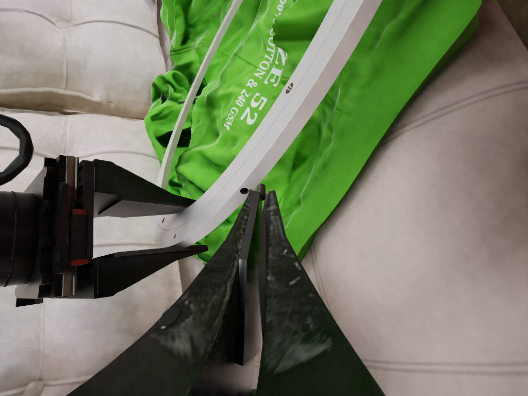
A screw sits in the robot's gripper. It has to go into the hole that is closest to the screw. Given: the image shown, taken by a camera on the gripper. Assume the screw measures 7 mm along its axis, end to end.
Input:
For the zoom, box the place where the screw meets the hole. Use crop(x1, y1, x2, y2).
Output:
crop(180, 140, 280, 240)
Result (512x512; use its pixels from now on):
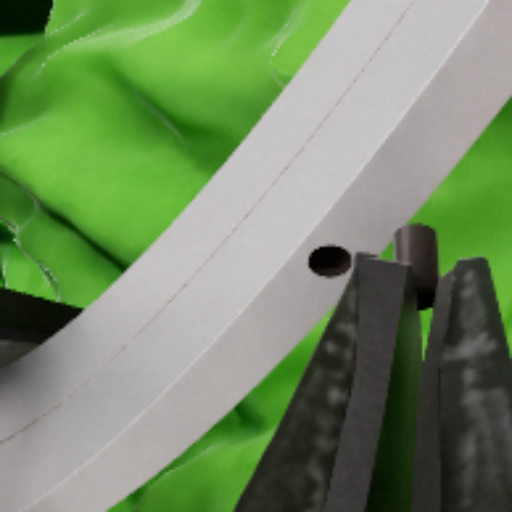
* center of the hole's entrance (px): (330, 261)
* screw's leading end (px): (415, 236)
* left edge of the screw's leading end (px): (393, 237)
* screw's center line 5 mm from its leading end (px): (417, 280)
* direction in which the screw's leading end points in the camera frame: [-0.06, -0.85, 0.53]

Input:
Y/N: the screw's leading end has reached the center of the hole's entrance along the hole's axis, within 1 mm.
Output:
no
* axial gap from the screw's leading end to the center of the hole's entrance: 4.0 mm
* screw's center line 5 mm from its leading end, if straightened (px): (418, 272)
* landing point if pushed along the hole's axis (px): (412, 208)

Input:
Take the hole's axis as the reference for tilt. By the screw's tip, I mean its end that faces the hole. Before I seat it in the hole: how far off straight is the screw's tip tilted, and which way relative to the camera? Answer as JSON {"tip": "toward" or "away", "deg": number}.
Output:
{"tip": "toward", "deg": 13}

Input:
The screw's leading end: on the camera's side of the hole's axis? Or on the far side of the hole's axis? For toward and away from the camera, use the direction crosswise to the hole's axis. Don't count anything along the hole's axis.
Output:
camera's side

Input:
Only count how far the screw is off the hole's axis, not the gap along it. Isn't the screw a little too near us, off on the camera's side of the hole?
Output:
Yes

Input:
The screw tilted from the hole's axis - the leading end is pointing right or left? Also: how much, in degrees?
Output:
right, 1 deg

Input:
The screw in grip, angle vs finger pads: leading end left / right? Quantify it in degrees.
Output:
left, 3 deg
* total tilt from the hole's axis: 13 deg
